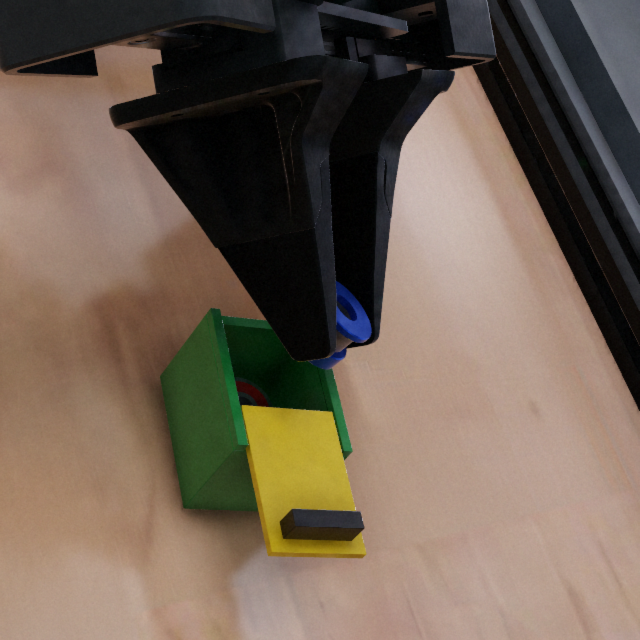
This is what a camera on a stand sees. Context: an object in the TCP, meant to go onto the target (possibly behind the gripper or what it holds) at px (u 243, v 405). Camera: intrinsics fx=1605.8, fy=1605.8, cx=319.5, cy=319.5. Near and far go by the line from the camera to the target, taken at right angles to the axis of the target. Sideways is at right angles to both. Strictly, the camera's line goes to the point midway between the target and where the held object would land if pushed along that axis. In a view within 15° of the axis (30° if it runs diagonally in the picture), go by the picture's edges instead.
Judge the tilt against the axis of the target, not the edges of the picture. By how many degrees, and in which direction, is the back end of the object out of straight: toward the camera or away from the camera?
21.0°, away from the camera
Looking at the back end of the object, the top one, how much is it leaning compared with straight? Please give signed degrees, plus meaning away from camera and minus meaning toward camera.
+21.0°
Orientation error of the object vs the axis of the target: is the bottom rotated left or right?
left
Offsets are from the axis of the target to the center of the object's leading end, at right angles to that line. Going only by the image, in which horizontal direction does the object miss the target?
Rightward
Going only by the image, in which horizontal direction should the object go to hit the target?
Leftward
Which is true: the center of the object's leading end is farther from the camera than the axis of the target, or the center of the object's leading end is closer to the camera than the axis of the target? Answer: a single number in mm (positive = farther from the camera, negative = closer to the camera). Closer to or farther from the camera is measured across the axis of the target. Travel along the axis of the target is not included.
3.8
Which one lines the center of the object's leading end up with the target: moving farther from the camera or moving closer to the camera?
closer
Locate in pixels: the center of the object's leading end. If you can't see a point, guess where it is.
(307, 338)
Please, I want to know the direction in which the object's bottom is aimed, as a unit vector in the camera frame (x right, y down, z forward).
[-0.71, 0.58, 0.39]
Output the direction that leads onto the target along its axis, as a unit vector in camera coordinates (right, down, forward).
[-0.46, 0.55, 0.70]
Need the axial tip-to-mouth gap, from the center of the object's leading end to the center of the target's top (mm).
32.2 mm
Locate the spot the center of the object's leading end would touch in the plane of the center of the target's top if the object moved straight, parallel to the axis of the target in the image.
(254, 401)
